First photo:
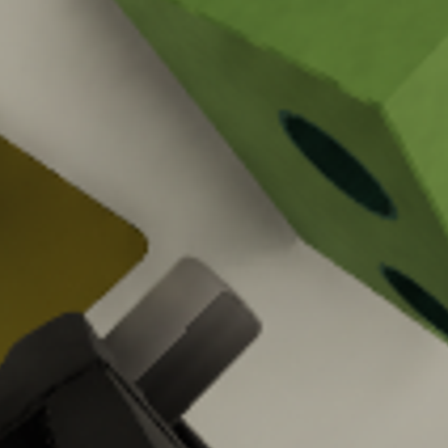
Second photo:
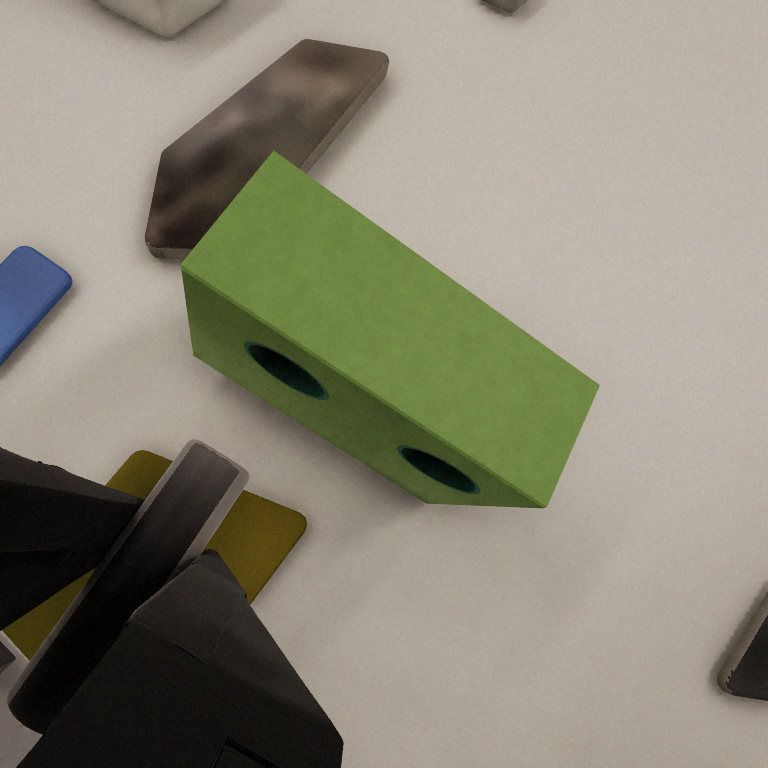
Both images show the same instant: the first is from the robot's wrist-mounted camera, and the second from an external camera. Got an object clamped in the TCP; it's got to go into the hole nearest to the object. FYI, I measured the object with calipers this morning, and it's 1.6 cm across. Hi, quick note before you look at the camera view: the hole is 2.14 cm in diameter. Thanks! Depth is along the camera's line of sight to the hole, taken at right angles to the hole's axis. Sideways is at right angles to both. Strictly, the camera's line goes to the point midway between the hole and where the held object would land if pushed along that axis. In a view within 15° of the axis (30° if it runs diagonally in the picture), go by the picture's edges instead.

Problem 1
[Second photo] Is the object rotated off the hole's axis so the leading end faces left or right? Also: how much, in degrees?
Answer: 0°
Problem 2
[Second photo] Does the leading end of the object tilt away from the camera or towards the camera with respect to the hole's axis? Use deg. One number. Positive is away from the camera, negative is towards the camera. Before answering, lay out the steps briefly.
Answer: If it were straight, the object would be seen about 86° from end-on
It's seen about 88° from end-on
Its rear end leans 88 - 86 = 2° away from the camera, so its leading end points towards the camera
So: -2
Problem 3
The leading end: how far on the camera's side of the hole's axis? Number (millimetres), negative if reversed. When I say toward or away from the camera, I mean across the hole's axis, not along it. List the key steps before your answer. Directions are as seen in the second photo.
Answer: The second photo: leading end at (222, 455), hole at (286, 372)
The first photo: leading end at (228, 287), hole at (337, 166)
Let g be the gap along the axis, d the offset away from the second photo's camera, and s the offset to the right in the second photo
s ≈ -1.4 mm
In the second photo it looks 23.4 mm out along the axis: 0.97 g + 0.25 d = 23.4
In the first photo it looks 0.2 mm across the axis (right is positive): -0.77 d + 0.64 s = 0.2
Solving: g = 24.5 mm, d = -1.4 mm
So: +1.4
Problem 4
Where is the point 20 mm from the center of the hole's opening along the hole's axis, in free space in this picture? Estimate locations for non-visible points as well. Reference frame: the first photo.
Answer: (247, 264)
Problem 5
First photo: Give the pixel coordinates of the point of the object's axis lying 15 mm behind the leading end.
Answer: (155, 362)
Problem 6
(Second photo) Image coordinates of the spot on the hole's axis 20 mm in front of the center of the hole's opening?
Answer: (239, 441)
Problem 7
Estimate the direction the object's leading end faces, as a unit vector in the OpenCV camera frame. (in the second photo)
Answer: [0.50, -0.82, 0.29]
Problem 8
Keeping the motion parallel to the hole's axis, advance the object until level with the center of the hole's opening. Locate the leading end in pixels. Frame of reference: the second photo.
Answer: (282, 367)
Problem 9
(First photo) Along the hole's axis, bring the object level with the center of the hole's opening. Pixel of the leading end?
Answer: (340, 164)
